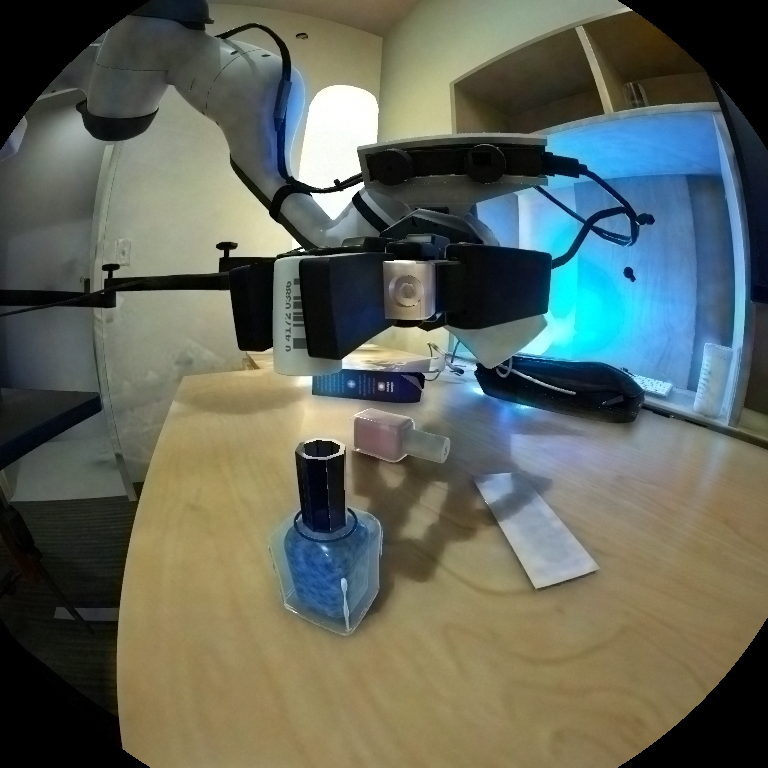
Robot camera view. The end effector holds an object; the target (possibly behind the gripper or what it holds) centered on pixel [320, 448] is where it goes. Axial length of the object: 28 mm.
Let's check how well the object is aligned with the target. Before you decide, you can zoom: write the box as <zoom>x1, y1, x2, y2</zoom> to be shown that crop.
<zoom>240, 310, 410, 480</zoom>
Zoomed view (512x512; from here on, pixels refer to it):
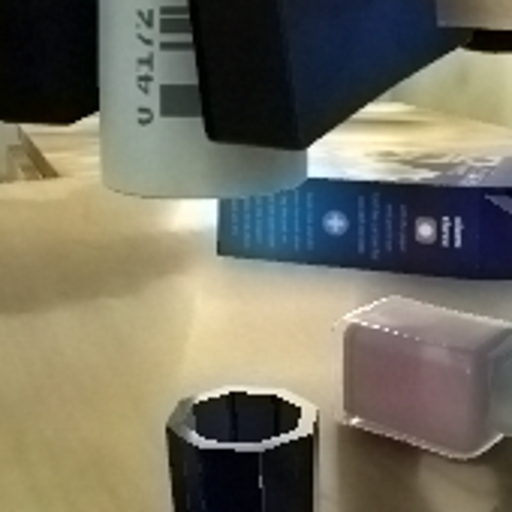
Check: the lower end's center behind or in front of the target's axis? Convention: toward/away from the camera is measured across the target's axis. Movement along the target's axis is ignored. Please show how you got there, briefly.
Lower end at (204, 178), target at (242, 416)
Gap along the axis ≈ 20.1 mm
Pushed straight on, it lands at (213, 395)
Its miss has a component of 21.7 px away from the viewer
Scale that way ≈ 4.7 px/mm
Offset = 21.7 / 4.7 = 4.6 mm
So: behind
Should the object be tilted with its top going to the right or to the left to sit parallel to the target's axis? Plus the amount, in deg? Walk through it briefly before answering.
Lower end at (204, 178)
10 mm back along its center line: (203, 60)
If it were straight, that would be at (203, 60)
The difference has a component of 0.8 px to the left
At about 11.9 px/mm, that's 0.8 / 11.9 = 0.1 mm
Its top leans asin(0.1 / 10) = 1° that way, so its lower end points to the right
So: 1 deg right
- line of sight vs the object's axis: 79 deg
